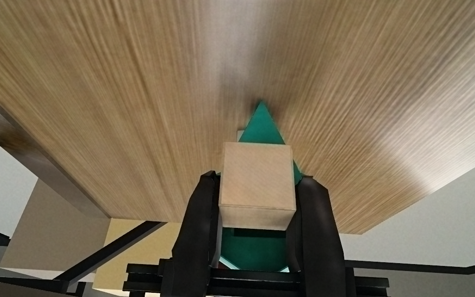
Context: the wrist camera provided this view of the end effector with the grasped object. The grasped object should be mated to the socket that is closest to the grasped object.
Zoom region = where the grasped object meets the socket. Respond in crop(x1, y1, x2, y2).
crop(190, 140, 340, 290)
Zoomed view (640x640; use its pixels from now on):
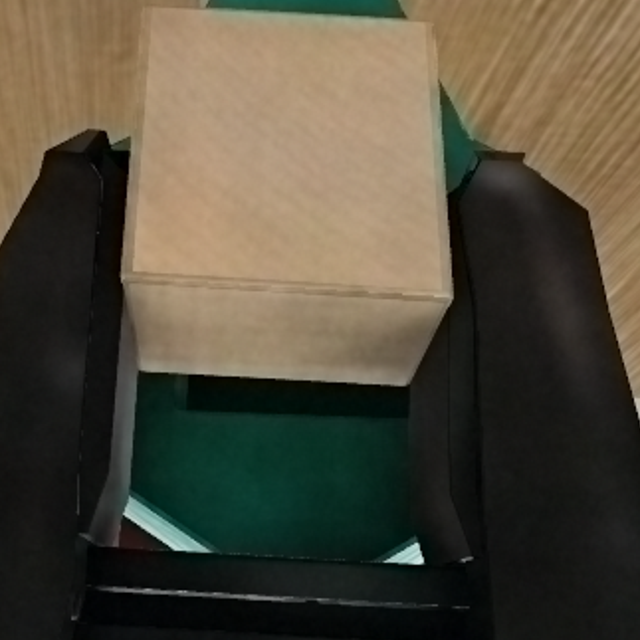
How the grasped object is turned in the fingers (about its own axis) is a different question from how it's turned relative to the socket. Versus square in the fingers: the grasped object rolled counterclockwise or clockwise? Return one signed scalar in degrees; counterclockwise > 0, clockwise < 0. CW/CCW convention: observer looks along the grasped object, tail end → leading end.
0
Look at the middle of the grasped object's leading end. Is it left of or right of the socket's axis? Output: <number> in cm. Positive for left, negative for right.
0.3
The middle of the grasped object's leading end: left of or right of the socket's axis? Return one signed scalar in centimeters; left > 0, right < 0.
0.3
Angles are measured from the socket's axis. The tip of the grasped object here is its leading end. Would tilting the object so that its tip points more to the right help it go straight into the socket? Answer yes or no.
yes
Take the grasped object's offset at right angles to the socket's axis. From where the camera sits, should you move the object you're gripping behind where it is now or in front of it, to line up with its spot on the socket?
Behind
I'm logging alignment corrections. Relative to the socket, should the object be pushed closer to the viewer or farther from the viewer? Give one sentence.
It should be pushed farther from the viewer.
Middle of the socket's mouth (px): (301, 296)
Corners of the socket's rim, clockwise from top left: (186, 186), (420, 191), (430, 419), (172, 410)
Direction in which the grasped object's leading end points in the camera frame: [-0.01, 0.52, 0.85]
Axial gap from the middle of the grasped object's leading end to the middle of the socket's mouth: 1.9 cm
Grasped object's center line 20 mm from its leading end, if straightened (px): (272, 183)
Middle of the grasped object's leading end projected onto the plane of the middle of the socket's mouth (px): (277, 308)
